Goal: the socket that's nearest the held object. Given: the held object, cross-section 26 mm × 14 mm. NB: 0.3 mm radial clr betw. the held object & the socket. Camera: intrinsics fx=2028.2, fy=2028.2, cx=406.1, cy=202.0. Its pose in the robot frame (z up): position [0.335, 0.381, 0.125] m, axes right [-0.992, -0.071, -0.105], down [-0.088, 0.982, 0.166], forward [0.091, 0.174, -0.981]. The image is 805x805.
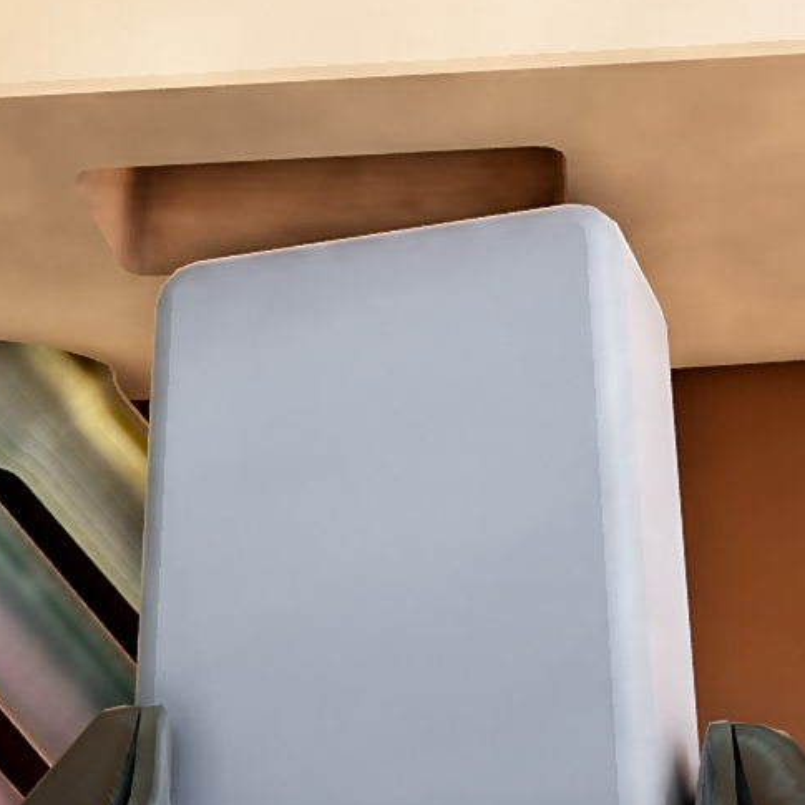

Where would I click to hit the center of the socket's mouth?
[331, 215]

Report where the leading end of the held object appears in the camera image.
[413, 276]

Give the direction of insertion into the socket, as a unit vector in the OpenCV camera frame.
[-0.01, -0.90, 0.43]

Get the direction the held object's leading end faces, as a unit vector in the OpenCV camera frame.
[-0.01, -0.89, 0.46]

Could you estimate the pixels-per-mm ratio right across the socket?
17.7

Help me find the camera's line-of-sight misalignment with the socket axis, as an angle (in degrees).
65

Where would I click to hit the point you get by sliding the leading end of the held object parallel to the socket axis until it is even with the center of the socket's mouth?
[412, 215]

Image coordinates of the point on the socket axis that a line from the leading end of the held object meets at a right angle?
[331, 276]

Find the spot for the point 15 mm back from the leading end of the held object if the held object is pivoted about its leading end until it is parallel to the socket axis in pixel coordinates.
[417, 539]

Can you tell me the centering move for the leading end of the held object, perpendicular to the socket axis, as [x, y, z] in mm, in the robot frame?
[4.5, 0.3, 0.6]

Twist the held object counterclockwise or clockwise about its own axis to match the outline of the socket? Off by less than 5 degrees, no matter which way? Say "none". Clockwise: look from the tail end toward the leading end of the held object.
clockwise

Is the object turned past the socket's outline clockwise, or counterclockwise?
counterclockwise

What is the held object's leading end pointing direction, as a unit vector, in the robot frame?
[0.13, -0.79, -0.59]

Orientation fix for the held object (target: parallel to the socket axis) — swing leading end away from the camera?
no

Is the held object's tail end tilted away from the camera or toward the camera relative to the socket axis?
toward

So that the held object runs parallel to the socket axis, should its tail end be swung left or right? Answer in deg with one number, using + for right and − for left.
0

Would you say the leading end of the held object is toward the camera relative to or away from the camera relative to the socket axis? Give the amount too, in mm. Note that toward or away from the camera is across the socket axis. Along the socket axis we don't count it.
0.1 mm away

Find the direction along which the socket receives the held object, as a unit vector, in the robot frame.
[0.13, -0.81, -0.57]

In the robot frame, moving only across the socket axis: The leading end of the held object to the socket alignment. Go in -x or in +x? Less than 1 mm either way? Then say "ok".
+x

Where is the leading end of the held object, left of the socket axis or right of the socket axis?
right

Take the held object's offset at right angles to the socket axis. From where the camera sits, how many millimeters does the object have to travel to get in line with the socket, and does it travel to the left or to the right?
4.6 mm, to the left

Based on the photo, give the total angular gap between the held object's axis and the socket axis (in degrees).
2
